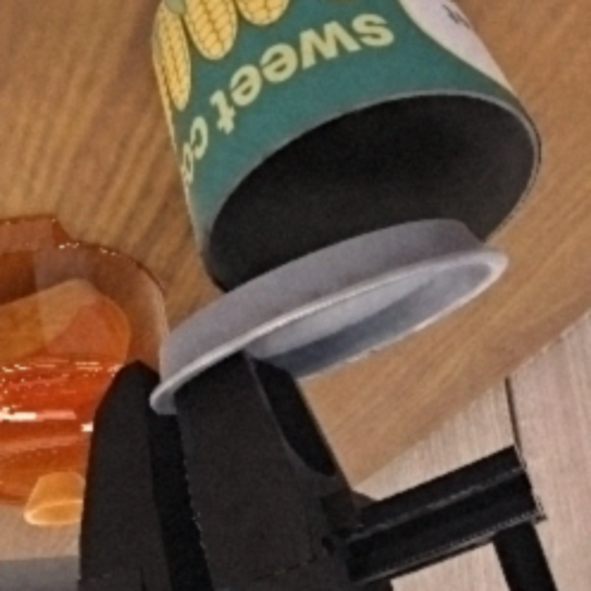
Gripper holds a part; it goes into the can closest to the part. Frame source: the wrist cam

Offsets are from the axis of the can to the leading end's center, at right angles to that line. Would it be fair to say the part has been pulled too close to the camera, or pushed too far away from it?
pushed

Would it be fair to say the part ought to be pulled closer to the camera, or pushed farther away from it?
pulled

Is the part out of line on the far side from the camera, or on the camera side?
On the far side from the camera, 3 mm.

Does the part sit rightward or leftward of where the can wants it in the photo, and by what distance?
Leftward, 16 mm

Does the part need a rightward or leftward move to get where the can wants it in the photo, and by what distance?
Rightward, 16 mm

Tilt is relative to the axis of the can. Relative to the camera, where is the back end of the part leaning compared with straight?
Away from the camera

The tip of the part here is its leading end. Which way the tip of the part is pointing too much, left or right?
It points too much to the left.

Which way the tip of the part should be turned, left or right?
It should be turned to the right.

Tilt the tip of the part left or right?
Right
